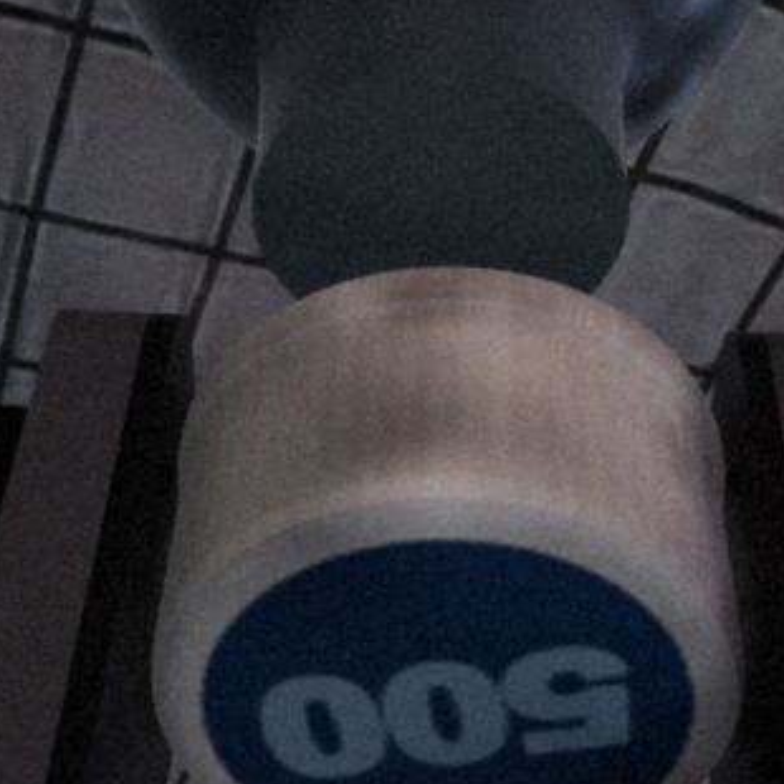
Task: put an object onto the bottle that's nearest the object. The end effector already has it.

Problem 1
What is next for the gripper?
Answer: Swing the object's tail end 6° away from the camera, pivoting on its leading end. Then slide it straight on.
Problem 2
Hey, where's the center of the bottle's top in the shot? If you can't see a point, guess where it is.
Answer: (441, 217)
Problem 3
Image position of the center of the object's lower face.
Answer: (451, 480)
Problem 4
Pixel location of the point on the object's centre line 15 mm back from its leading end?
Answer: (448, 682)
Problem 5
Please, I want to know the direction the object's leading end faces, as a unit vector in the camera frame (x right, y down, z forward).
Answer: [0.00, -0.61, 0.79]
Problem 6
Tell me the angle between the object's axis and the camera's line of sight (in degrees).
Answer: 43°
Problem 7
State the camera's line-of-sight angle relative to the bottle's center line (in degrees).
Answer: 41°
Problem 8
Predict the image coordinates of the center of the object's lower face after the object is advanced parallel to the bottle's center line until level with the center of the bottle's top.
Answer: (450, 219)
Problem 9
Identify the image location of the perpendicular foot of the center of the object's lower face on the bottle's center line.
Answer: (440, 477)
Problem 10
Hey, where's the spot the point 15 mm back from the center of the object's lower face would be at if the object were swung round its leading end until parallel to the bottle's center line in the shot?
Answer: (451, 701)
